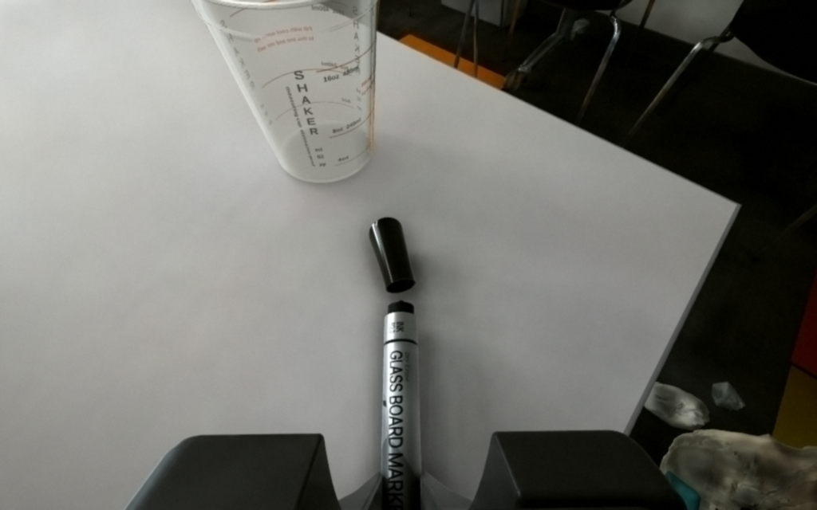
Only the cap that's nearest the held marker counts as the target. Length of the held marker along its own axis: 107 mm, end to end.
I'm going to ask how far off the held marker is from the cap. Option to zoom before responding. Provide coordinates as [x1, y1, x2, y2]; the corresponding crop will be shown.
[310, 250, 480, 420]
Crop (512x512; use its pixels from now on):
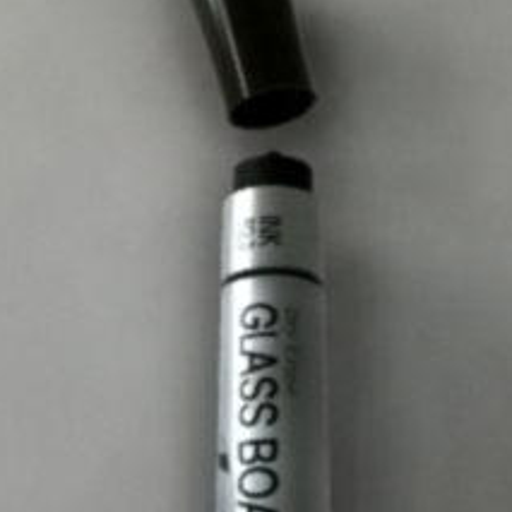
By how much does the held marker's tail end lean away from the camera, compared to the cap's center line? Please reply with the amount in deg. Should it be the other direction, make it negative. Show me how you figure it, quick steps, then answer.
If it were straight, the held marker would be seen about 67° from end-on
It's seen about 64° from end-on
Its tail end leans 67 - 64 = 3° toward the camera, so its leading end points away from the camera
Final answer: -3
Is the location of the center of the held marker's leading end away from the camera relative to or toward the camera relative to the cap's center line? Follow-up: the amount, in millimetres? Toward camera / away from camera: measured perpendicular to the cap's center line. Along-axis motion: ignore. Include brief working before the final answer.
Leading end at (272,151), cap at (272,107)
Gap along the axis ≈ 9.2 mm
Pushed straight in, it lands at (260,104)
Its miss has a component of 7.0 px toward the camera
Scale that way ≈ 2.43 px/mm
Offset = 7.0 / 2.43 = 2.9 mm
Final answer: toward, 2.9 mm
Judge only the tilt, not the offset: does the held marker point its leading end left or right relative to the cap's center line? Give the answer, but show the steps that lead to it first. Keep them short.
Leading end at (272,151)
50 mm back along its center line: (273,468)
If it were straight, that would be at (354,459)
The difference has a component of 80.6 px left
At about 6.93 px/mm, that's 80.6 / 6.93 = 11.6 mm
Its tail end leans asin(11.6 / 50) = 13° that way, so its leading end points right
Final answer: right
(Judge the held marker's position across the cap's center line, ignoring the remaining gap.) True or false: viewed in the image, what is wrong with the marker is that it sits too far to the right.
False
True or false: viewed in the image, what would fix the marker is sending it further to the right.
True
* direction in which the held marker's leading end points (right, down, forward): [-0.01, -0.84, 0.54]
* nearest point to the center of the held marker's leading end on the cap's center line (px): (285,154)
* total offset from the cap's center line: 3.5 mm
